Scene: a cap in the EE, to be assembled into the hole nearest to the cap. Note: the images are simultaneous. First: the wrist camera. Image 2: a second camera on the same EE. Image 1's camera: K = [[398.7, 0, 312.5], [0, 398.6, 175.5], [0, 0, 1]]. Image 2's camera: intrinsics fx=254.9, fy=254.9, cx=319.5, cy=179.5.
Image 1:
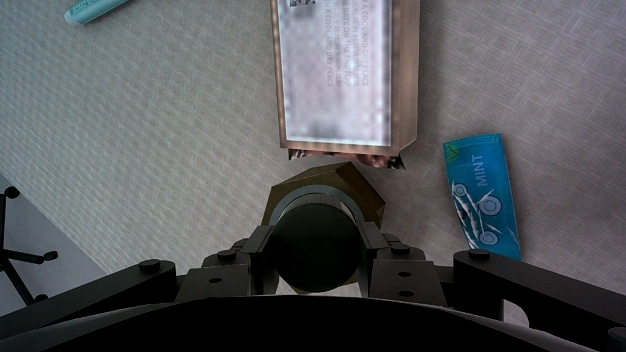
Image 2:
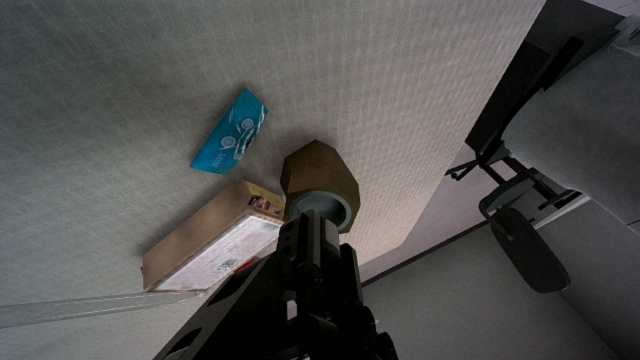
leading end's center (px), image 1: (316, 232)
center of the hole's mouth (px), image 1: (317, 234)
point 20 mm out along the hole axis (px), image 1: (315, 243)
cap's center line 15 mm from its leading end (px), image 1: (316, 242)
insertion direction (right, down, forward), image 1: [0.04, -0.03, 1.00]
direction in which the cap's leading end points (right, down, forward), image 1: [0.03, -0.10, 0.99]
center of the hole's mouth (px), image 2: (320, 214)
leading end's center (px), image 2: (314, 233)
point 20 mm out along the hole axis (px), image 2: (318, 238)
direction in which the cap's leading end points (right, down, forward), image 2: [0.00, -0.59, 0.81]
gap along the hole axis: 15 mm
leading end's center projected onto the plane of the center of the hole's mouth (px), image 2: (315, 215)
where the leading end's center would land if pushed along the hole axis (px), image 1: (317, 226)
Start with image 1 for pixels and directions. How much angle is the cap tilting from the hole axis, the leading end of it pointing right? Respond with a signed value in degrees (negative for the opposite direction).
-1
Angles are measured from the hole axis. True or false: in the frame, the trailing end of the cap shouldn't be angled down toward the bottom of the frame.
True
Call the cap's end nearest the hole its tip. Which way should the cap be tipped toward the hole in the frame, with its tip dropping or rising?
dropping
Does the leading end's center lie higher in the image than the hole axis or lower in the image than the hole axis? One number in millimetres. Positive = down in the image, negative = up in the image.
-3
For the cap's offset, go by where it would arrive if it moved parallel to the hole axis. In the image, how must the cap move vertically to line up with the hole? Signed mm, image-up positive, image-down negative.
-3 mm
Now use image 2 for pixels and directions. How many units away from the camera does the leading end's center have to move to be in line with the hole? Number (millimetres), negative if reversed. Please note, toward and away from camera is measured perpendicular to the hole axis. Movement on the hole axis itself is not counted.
-2
